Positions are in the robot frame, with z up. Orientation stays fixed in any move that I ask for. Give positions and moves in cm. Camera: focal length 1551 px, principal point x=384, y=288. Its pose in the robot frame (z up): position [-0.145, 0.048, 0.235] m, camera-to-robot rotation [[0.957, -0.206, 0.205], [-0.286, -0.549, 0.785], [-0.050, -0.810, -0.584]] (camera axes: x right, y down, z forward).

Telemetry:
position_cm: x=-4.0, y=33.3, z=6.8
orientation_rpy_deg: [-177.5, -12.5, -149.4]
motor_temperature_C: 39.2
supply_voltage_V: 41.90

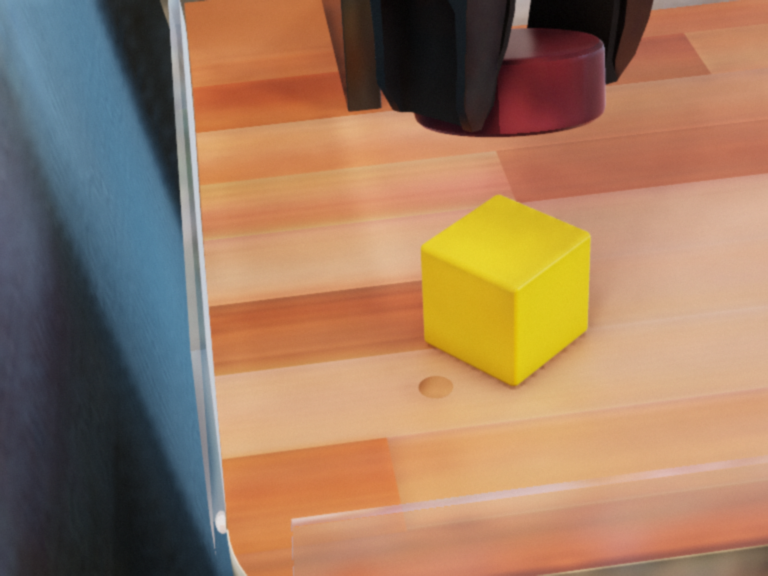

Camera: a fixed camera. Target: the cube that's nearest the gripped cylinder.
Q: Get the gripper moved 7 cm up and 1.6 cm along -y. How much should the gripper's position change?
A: x=0.0, y=-1.6, z=7.0
